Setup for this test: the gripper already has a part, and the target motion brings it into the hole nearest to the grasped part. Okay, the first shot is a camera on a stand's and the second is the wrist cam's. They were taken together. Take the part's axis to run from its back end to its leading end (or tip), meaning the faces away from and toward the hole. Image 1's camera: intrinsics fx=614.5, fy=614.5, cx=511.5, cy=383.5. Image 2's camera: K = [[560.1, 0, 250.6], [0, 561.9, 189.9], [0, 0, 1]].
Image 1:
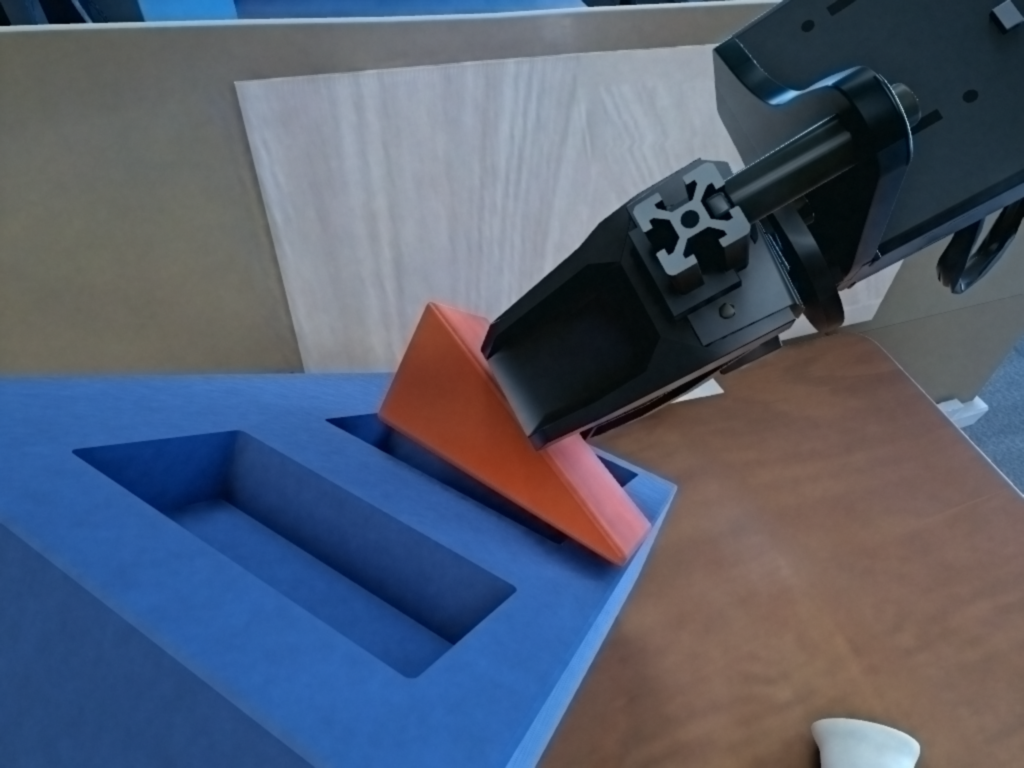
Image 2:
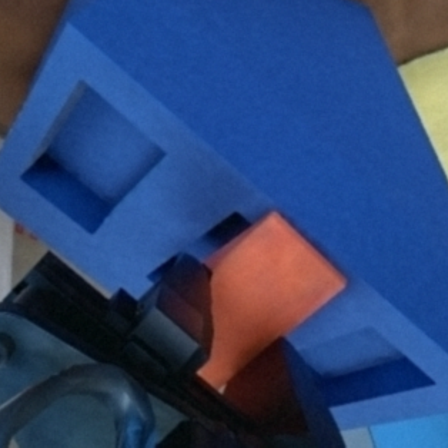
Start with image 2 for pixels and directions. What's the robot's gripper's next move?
Swing the part's back end 5° away from the viewer, pivoting on its leading end. Move the part 8.6 mm to the left and 10.7 mm away from the viewer. Then push it straight in.
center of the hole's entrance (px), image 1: x=466, y=466
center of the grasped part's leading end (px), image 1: x=515, y=479
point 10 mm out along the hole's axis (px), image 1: x=481, y=426
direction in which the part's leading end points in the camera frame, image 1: [-0.43, 0.89, 0.15]
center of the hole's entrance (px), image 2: x=221, y=277
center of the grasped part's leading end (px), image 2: x=249, y=282
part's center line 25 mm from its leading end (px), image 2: x=216, y=348
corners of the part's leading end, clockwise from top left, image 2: x=166, y=285, x=273, y=208, x=350, y=279, x=230, y=340
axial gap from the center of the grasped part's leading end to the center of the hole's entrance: 4.1 mm
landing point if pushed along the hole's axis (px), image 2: x=254, y=272
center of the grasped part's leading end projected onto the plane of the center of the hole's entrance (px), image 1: x=508, y=496
